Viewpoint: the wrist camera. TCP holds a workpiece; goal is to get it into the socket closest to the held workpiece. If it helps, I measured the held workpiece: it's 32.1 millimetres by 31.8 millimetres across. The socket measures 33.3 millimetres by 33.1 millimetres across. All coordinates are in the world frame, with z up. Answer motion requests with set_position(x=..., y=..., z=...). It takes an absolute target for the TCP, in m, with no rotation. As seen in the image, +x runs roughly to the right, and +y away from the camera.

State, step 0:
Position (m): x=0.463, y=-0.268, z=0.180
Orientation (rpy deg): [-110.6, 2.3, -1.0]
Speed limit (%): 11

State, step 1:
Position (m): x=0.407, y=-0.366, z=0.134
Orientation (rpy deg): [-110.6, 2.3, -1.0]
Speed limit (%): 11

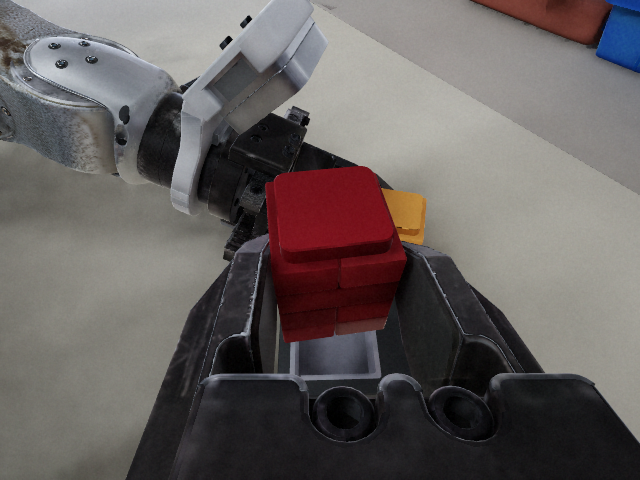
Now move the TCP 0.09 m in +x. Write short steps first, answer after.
Now at x=0.407, y=-0.366, z=0.134
Move by x=0.090, y=0.000, z=0.000
x: 0.407 + 0.090 = 0.497
y: -0.366 + 0.000 = -0.366
z: 0.134 + 0.000 = 0.134
=> set_position(x=0.497, y=-0.366, z=0.134)
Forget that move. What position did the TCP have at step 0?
x=0.463, y=-0.268, z=0.180
